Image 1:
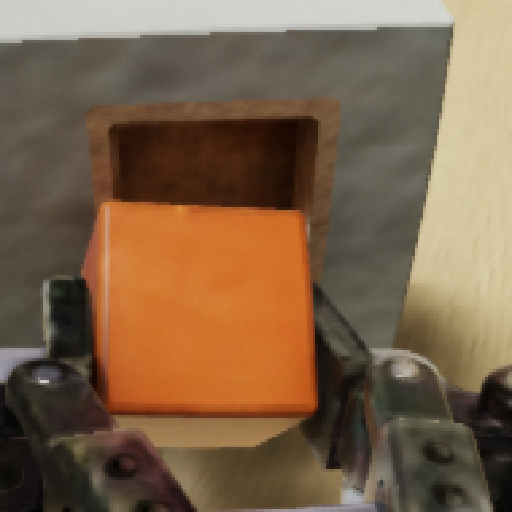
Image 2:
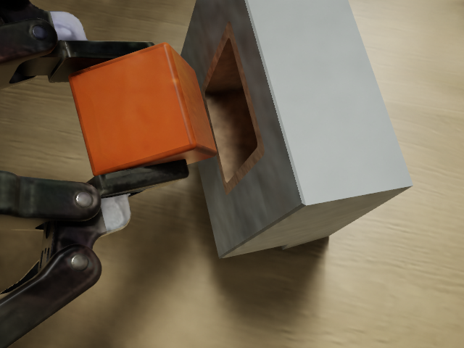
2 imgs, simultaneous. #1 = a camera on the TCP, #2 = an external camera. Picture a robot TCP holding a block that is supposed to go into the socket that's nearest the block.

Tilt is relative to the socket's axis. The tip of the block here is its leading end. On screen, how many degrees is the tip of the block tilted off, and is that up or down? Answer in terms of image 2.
10.8°, up
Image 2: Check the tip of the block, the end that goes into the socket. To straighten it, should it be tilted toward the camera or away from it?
Away from it
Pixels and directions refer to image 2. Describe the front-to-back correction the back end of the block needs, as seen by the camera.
Leaning toward the camera
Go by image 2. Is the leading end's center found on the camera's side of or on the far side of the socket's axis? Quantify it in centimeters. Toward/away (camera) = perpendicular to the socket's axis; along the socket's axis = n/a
far side, 0.3 cm
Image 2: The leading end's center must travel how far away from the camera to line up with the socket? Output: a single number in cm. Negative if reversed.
-0.3
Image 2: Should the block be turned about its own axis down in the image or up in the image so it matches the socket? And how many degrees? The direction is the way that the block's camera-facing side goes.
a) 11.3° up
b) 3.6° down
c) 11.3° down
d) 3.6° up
a
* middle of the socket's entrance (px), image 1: (213, 205)
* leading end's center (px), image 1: (185, 241)
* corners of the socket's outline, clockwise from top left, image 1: (107, 123), (320, 115), (304, 275), (119, 281)
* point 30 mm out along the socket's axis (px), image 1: (222, 305)
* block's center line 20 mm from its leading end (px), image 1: (186, 336)
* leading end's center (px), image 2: (196, 103)
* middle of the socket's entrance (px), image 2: (227, 115)
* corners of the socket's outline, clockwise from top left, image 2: (229, 35), (258, 145), (226, 184), (204, 93)
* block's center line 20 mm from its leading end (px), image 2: (147, 118)
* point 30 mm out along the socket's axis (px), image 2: (150, 124)
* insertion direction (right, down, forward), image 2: [0.94, -0.14, 0.32]
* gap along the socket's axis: 1.1 cm
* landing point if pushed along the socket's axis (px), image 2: (223, 100)
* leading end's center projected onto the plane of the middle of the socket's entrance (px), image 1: (183, 207)
